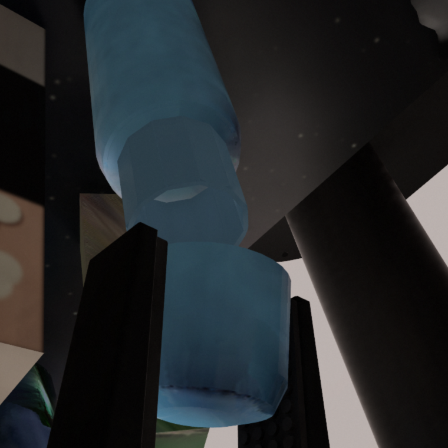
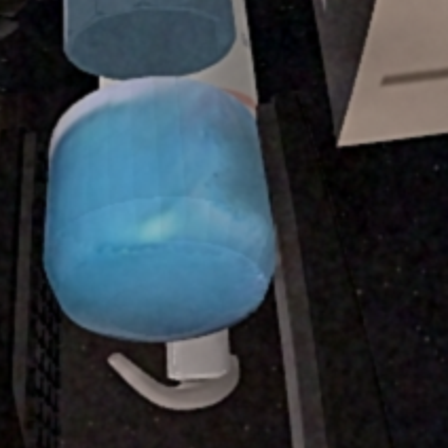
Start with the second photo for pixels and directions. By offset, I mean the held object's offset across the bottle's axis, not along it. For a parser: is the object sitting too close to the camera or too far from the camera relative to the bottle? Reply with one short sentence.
It is too far from the camera.

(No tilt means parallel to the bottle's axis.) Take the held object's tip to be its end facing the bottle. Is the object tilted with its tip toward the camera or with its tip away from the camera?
It's tilted 22.1° with its tip away from the camera.

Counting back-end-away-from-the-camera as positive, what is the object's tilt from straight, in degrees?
-22.1 degrees

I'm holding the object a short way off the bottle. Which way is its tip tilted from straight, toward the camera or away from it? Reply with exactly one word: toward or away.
away
